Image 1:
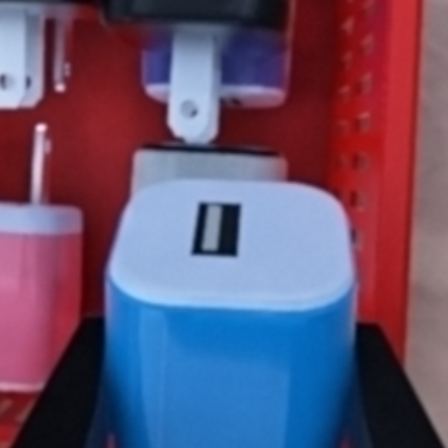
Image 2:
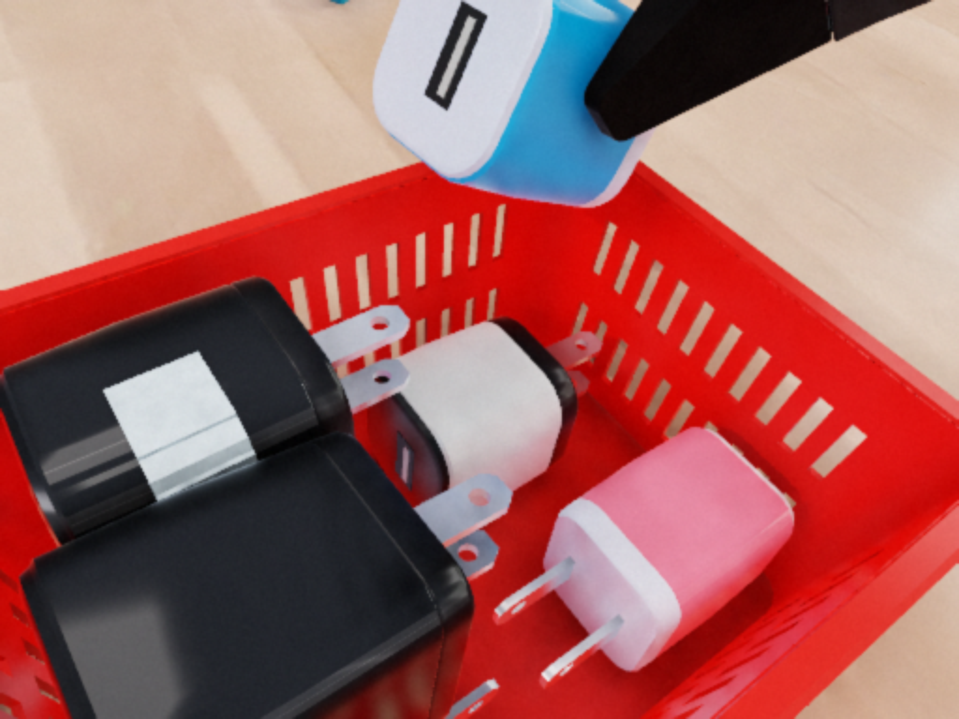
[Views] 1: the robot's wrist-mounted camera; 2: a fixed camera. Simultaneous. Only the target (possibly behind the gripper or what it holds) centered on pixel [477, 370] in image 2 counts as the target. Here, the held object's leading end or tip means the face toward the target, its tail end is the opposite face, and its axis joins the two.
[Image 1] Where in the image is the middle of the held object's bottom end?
(235, 276)
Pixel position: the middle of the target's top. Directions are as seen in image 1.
(199, 234)
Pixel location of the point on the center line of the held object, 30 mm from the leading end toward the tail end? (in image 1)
(225, 418)
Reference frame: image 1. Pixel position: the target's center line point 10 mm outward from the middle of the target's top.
(191, 236)
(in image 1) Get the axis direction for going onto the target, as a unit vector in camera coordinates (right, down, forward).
[0.14, 0.01, 0.99]
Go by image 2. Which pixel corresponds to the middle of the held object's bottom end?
(482, 173)
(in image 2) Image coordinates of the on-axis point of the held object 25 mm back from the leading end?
(555, 21)
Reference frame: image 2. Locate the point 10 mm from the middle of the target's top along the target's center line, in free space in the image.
(483, 333)
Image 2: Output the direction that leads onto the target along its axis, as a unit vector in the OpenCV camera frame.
[-0.11, 0.66, 0.74]
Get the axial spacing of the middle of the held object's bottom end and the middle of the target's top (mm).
35.9 mm
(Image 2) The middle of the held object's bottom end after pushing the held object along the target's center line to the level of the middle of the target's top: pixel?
(461, 328)
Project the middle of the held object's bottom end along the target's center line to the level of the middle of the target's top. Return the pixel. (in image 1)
(254, 257)
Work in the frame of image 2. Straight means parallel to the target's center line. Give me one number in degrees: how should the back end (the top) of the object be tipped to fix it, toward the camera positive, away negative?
+23°
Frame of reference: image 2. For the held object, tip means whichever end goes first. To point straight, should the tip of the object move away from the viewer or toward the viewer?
away
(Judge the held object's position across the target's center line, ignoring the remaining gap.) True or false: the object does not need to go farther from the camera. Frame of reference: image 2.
True
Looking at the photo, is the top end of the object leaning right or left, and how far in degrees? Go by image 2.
Right, 18°
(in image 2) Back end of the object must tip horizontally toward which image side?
Left
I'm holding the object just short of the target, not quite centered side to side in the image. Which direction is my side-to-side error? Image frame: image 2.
Leftward.
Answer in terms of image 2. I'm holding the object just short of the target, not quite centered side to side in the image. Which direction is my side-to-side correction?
Rightward.
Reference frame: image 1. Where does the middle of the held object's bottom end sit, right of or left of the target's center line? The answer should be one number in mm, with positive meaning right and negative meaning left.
+10.2
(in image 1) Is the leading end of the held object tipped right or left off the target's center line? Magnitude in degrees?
Left, 3°
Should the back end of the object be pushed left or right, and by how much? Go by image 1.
Left, 3°
